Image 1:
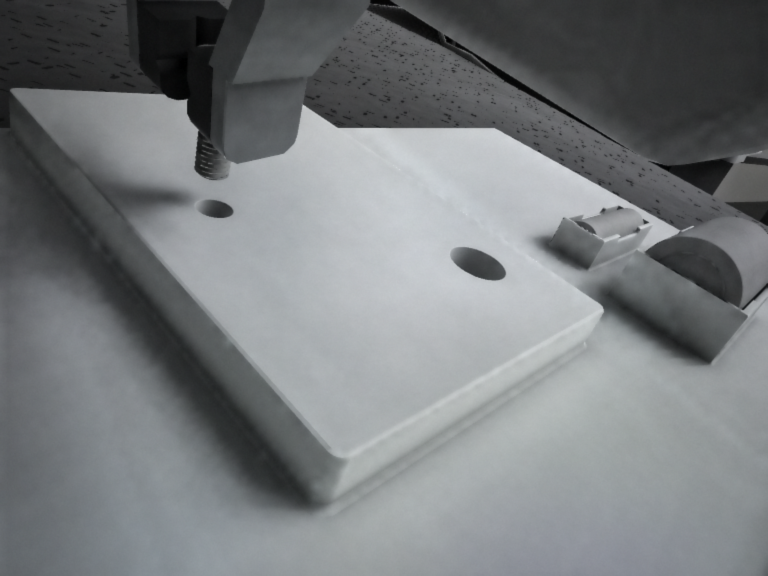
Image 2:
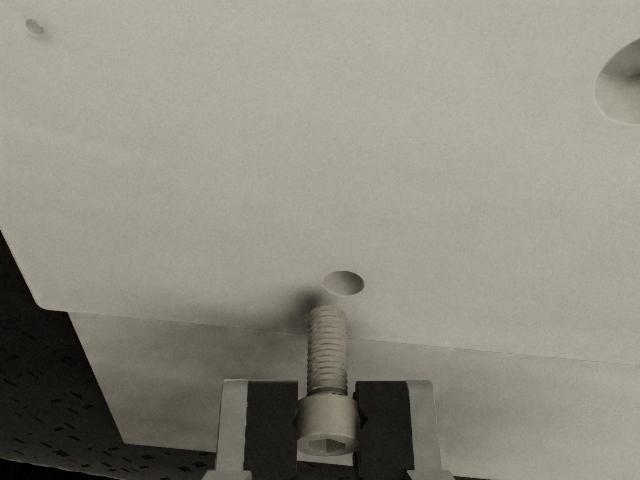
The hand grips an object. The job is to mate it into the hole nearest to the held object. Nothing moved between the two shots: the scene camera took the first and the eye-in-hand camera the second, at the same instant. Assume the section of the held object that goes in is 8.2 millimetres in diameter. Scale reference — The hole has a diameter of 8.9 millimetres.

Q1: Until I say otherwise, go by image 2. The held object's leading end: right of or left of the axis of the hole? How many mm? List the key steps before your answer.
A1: Leading end at x=327, y=315, hole at x=343, y=284
Gap along the axis ≈ 8.5 mm
Pushed straight in, it lands at x=330, y=283
Its miss has a component of 13.1 px left
Scale that way ≈ 4.49 px/mm
Offset = 13.1 / 4.49 = 2.9 mm
Final answer: 2.9 mm left
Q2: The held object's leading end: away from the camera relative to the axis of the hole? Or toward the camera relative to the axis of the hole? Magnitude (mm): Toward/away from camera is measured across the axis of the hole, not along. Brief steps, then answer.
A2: Image 2: leading end at x=327, y=315, hole at x=343, y=284
Image 1: leading end at x=211, y=171, hole at x=214, y=208
Let g be the gap along the axis, d the offset away from image 2's camera, and s the offset to the right in image 2
s ≈ -2.9 mm
In image 2 it looks 6.9 mm out along the axis: 0.8 g + 0.6 d + 0.01 s = 6.9
In image 1 it looks 8.5 mm out along the axis: 0.88 g - 0.27 d - 0.38 s = 8.5
Solving: g = 8.5 mm, d = 0.2 mm
Final answer: 0.2 mm away
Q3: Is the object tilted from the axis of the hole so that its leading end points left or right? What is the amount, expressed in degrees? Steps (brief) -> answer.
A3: Leading end at x=327, y=315
20 mm back along its center line: x=327, y=404
If it were straight, that would be at x=319, y=400
The difference has a component of 7.6 px right
At about 5.12 px/mm, that's 7.6 / 5.12 = 1.5 mm
Its rear end leans asin(1.5 / 20) = 4° that way, so its leading end points left
Final answer: 4 degrees left
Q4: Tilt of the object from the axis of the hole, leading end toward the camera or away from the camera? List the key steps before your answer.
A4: If it were straight, the object would be seen about 56° from end-on
It's seen about 61° from end-on
Its rear end leans 61 - 56 = 5° away from the camera, so its leading end points toward the camera
Final answer: toward
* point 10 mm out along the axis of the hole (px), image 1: x=220, y=171
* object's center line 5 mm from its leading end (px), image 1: x=214, y=153
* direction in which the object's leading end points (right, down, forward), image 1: [-0.29, 0.74, 0.61]
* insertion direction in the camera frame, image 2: [0.08, -0.75, 0.65]
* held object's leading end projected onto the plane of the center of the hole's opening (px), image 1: x=207, y=202
